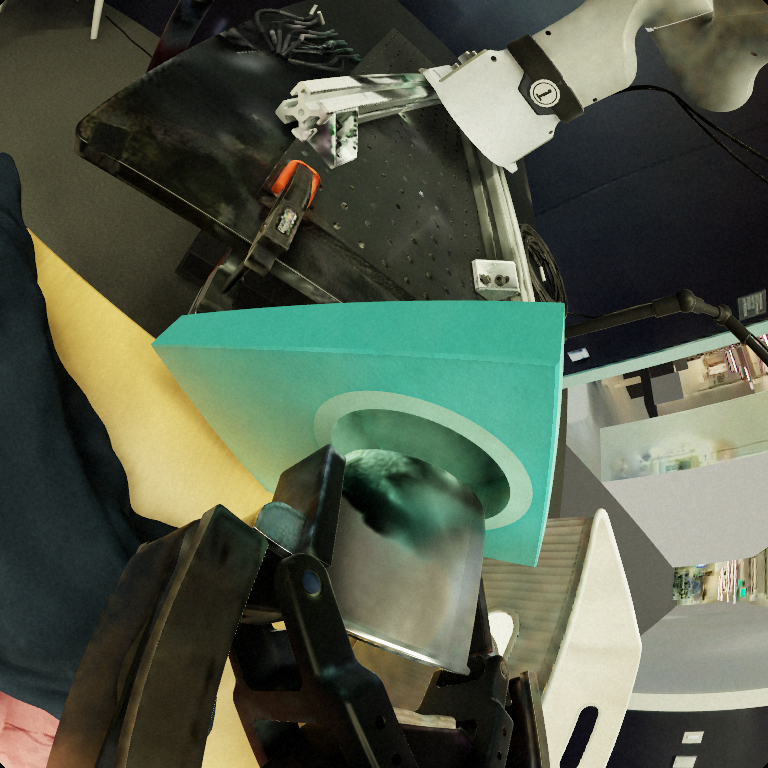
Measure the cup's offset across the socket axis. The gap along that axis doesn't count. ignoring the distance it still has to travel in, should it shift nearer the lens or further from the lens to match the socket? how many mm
nearer the lens, 9.7 mm
